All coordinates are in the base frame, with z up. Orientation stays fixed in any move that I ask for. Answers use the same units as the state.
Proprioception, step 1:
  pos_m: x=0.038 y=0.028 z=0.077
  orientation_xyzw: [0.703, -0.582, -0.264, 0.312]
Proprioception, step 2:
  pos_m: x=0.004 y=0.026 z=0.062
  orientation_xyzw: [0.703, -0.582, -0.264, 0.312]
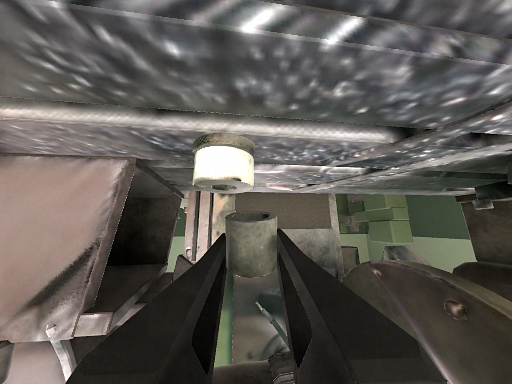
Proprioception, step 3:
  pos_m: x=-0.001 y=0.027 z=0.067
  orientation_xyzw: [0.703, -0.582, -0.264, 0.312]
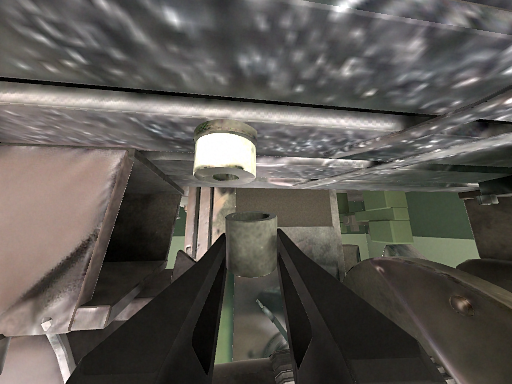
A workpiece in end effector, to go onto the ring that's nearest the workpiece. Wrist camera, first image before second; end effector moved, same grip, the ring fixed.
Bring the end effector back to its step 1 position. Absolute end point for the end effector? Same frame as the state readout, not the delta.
x=0.038 y=0.028 z=0.077

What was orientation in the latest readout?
[0.703, -0.582, -0.264, 0.312]
